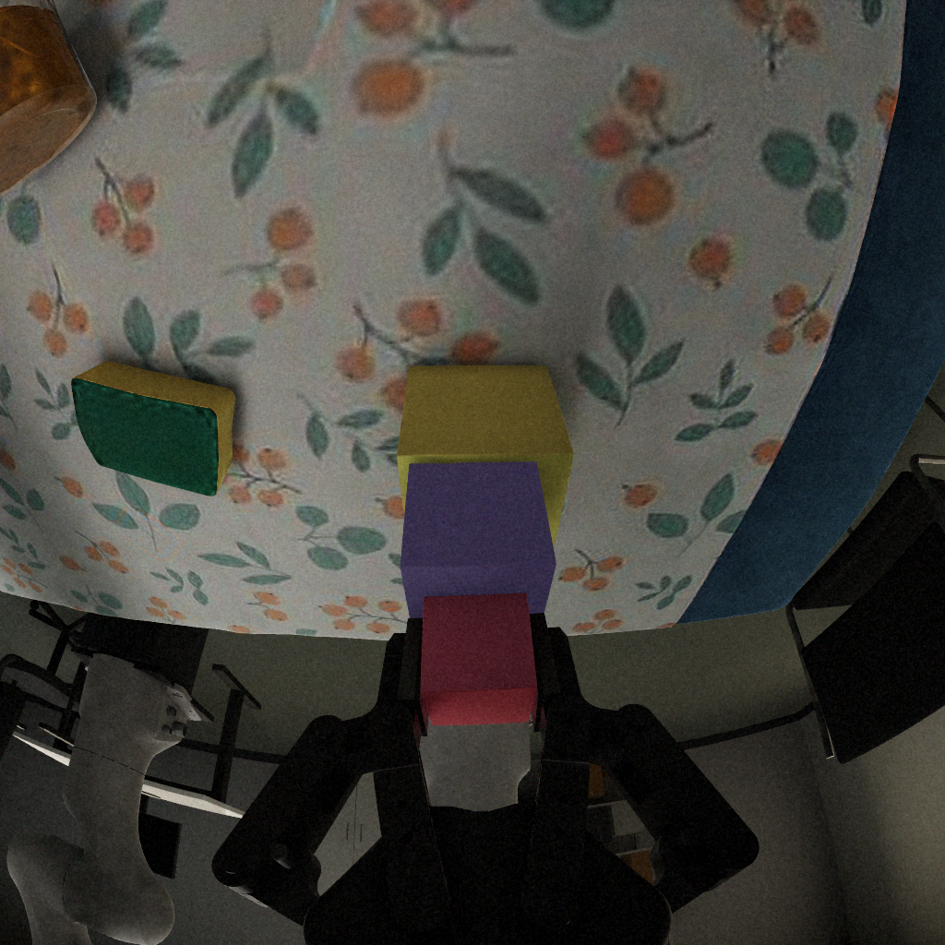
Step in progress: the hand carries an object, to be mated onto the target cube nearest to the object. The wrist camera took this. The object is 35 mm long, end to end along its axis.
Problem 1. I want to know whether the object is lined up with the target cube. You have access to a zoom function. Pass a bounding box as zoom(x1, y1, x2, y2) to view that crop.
zoom(390, 510, 640, 760)
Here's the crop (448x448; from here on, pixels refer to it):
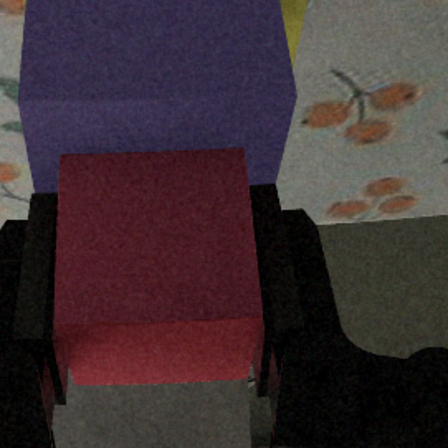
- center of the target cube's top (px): [156, 174]
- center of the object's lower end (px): [153, 196]
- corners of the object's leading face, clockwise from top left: [59, 152], [244, 145], [234, 231], [76, 237]
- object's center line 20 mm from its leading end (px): [157, 285]
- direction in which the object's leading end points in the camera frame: [-0.03, -0.67, 0.74]
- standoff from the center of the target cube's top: 3 mm
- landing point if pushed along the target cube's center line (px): [153, 185]
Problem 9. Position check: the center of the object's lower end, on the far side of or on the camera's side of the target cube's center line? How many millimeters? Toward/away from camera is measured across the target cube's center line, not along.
4 mm to the far side
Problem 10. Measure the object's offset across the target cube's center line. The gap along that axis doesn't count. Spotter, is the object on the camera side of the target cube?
No
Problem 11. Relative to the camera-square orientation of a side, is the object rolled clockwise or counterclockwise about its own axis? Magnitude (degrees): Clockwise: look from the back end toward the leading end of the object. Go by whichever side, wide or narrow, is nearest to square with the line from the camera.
0°
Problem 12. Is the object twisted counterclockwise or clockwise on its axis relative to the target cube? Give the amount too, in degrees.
2° counterclockwise
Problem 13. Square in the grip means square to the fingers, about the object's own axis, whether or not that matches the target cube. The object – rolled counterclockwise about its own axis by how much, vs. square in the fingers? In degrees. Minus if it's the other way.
0
